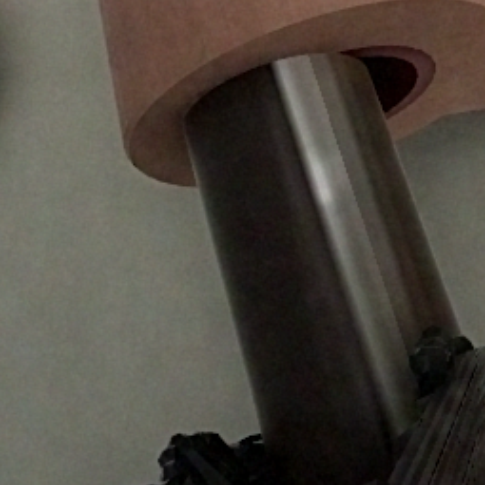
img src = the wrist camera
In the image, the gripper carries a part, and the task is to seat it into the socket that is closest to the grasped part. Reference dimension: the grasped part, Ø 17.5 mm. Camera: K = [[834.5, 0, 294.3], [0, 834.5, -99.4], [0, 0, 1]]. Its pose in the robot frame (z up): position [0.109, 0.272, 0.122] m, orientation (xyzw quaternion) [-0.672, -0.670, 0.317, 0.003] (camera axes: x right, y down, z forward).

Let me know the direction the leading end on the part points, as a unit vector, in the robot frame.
[-0.91, -0.42, 0.00]
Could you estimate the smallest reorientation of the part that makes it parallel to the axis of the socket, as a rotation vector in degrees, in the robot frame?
[0, 0, -1]
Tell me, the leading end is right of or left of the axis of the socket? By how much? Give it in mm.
Left, 4.2 mm
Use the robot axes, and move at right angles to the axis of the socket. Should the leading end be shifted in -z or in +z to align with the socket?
-z
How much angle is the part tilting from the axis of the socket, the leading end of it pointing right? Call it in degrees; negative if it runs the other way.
-0.7
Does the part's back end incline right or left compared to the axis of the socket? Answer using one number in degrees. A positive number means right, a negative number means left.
0.7
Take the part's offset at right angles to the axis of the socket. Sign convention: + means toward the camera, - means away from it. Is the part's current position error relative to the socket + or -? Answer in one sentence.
The error is +.
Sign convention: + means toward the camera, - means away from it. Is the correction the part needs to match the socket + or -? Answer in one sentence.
The correction is -.
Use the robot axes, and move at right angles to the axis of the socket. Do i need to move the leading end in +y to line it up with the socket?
Yes
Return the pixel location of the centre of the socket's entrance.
(325, 105)
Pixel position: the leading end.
(277, 103)
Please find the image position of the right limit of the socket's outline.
(418, 75)
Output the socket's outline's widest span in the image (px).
195 px
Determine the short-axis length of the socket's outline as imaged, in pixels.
71 px
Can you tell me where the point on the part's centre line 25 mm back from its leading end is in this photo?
(372, 410)
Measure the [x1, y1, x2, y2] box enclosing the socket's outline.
[230, 56, 417, 148]
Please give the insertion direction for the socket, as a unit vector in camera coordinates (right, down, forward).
[-0.28, -0.78, 0.56]
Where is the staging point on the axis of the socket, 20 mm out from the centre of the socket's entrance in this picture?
(398, 326)
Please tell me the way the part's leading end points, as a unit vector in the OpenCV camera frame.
[-0.29, -0.77, 0.57]
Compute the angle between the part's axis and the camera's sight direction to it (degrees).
67.8°
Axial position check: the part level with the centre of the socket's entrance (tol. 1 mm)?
Yes
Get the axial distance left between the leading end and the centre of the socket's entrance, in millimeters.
0.3 mm
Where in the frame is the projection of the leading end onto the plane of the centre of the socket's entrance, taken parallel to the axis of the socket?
(276, 100)
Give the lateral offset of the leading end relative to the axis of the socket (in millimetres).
6.6 mm
